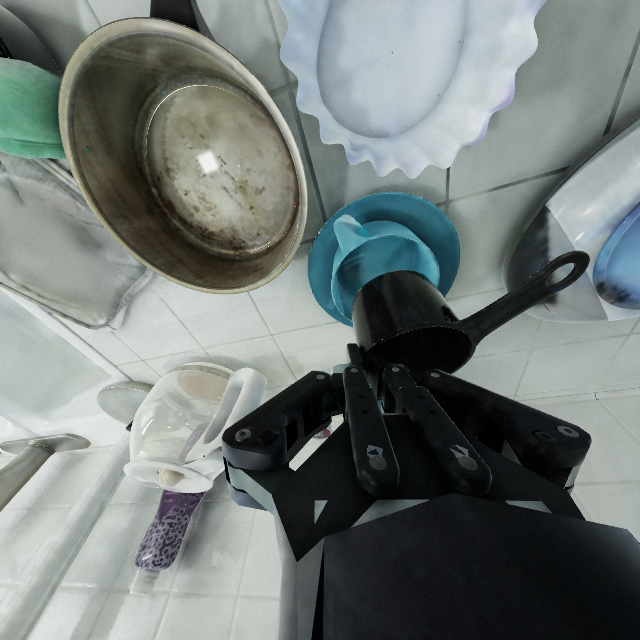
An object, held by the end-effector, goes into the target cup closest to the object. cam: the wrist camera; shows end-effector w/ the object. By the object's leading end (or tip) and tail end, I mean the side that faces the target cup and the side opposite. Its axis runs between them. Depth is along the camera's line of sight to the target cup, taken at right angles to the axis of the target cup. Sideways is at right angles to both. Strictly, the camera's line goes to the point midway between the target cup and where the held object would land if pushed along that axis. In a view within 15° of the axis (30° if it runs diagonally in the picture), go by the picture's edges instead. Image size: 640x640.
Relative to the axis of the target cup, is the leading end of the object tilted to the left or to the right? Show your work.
Leading end at (391, 302)
50 mm back along its center line: (410, 349)
If it were straight, that would be at (405, 343)
The difference has a component of 3.3 px to the right
At about 1.5 px/mm, that's 3.3 / 1.5 = 2.2 mm
Its tail end leans asin(2.2 / 50) = 3° that way, so its leading end points to the left
=> Left
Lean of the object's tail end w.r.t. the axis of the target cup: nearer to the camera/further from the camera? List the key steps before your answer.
If it were straight, the object would be seen about 37° from end-on
It's seen about 46° from end-on
Its tail end leans 46 - 37 = 9° further from the camera, so its leading end points nearer to the camera
=> Further
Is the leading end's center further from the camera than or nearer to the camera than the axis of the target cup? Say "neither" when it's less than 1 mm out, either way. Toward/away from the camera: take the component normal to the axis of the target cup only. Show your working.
Leading end at (391, 302), target cup at (384, 287)
Gap along the axis ≈ 14.8 mm
Pushed straight in, it lands at (388, 293)
Its miss has a component of 6.9 px further from the camera
Scale that way ≈ 0.93 px/mm
Offset = 6.9 / 0.93 = 7.4 mm
=> Further
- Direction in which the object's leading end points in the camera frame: [-0.07, -0.72, 0.69]
